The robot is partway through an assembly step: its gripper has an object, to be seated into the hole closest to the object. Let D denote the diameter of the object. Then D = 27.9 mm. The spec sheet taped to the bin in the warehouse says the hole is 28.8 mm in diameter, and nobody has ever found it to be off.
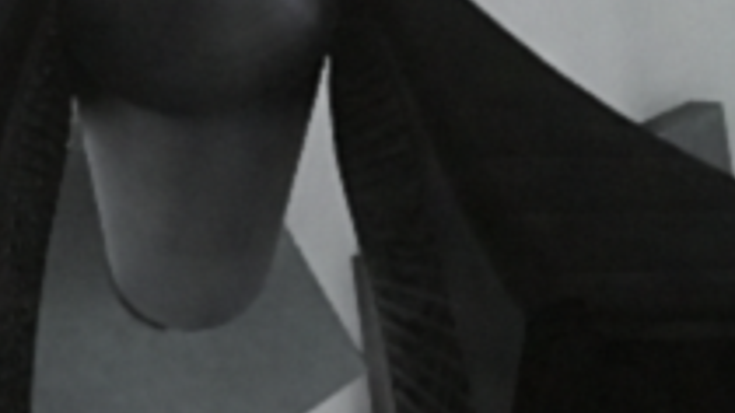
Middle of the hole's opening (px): [176, 250]
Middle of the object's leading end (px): [191, 243]
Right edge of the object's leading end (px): [273, 243]
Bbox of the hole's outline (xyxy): [103, 175, 248, 330]
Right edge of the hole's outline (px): [248, 251]
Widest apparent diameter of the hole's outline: 155 px
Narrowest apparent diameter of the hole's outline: 144 px
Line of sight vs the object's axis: 14°
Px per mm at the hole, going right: 5.0
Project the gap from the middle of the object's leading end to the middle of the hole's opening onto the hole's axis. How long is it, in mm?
Hard to tell from nearly end-on: roughly 25 to 49 mm. A look from the side would settle it.
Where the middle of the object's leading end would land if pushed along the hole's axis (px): [183, 262]
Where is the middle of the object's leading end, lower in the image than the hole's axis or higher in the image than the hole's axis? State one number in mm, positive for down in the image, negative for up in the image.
2
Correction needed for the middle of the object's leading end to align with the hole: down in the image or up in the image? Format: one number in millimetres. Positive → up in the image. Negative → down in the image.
2
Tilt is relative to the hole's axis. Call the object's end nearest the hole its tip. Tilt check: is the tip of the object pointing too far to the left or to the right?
right
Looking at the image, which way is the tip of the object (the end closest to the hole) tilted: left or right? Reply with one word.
right
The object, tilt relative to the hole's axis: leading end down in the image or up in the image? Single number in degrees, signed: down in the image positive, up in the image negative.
9
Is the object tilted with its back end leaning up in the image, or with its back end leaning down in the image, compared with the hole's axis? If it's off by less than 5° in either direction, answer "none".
Up
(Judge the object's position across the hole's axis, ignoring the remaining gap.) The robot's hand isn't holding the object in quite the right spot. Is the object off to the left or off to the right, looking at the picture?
It's off to the right.
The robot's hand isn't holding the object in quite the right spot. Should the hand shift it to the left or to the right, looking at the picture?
It should shift it to the left.
